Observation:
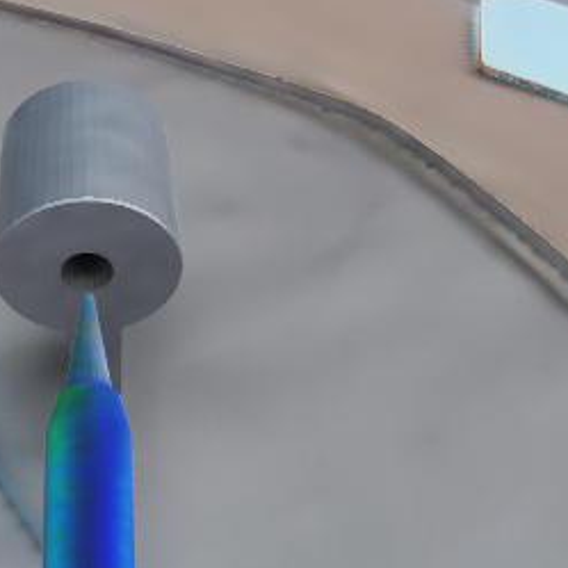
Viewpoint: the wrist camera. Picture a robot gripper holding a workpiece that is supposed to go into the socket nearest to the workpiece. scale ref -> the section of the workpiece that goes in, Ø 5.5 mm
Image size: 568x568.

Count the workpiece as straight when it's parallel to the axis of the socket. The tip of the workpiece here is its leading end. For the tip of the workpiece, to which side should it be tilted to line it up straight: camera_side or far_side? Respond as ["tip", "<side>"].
["tip", "far_side"]
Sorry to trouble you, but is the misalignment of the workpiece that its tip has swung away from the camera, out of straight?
No
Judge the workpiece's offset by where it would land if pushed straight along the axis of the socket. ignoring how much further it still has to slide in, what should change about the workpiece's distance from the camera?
make it farther
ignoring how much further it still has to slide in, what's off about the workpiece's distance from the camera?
it's too close
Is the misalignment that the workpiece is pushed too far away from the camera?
No
